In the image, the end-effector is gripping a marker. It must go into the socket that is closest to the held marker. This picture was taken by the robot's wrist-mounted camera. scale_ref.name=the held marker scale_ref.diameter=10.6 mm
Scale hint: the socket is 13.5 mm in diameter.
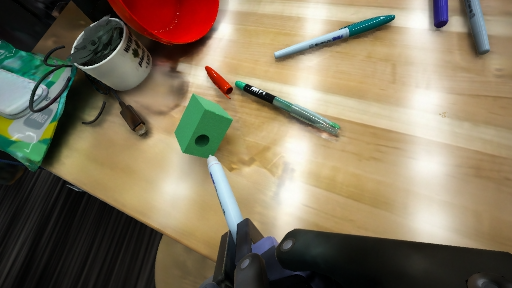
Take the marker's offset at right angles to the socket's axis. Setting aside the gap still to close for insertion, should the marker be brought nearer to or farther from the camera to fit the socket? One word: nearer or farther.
nearer

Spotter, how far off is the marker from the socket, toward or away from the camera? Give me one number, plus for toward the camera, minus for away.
-2.1 mm

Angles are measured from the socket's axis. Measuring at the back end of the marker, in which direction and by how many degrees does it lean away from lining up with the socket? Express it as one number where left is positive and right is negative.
+6.0°

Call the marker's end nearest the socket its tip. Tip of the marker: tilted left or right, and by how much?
Right by 6.0°

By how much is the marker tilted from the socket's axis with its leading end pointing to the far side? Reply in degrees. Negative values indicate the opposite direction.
-2.2

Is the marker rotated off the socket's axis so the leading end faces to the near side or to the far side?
Near side
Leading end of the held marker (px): [209, 155]
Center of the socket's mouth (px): [202, 140]
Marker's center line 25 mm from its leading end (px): [217, 175]
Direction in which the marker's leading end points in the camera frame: [-0.39, -0.57, 0.72]
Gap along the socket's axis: 21.0 mm
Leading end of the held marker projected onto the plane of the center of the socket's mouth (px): [202, 142]
